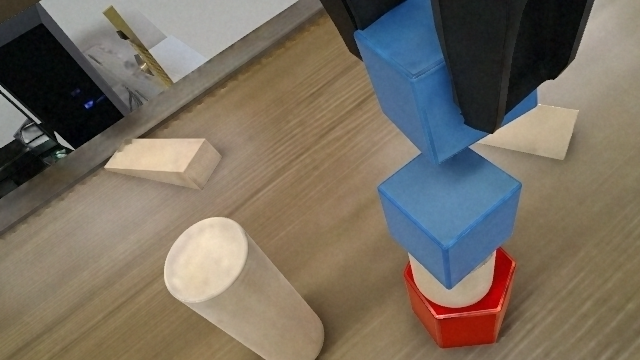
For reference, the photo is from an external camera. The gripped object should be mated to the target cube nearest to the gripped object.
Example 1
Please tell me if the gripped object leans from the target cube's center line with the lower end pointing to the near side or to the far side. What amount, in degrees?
Near side, 3 degrees

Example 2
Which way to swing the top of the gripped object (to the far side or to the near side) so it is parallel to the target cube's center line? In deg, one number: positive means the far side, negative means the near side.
-3

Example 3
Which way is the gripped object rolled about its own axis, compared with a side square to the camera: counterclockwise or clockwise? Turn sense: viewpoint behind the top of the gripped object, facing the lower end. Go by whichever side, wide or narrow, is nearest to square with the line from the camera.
Counterclockwise

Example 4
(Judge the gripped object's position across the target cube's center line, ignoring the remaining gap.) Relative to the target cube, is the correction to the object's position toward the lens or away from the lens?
Toward the lens

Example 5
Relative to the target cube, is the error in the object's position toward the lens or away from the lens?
Away from the lens

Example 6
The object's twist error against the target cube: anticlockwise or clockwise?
The twist error is clockwise.

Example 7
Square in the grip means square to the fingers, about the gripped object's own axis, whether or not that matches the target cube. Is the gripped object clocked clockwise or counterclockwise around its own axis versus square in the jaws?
Clockwise

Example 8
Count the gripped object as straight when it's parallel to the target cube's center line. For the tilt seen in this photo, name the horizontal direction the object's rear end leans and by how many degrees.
Left, 7°

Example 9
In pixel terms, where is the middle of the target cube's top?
(446, 185)

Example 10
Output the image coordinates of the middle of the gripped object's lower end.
(453, 109)

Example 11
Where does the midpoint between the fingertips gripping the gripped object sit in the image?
(448, 76)

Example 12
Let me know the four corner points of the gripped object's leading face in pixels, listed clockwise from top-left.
(381, 112), (467, 60), (540, 106), (436, 169)

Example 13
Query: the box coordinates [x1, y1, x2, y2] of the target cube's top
[374, 131, 526, 250]

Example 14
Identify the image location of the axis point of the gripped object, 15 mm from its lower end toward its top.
(444, 66)

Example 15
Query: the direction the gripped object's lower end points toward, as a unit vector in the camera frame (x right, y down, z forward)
[0.37, 0.61, 0.70]

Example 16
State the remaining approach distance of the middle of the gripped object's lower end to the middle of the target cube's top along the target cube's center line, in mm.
12 mm

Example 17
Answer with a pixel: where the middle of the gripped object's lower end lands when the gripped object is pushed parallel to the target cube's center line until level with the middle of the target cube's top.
(454, 139)

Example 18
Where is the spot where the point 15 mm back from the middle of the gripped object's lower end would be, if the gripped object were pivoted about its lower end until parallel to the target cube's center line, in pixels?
(452, 66)
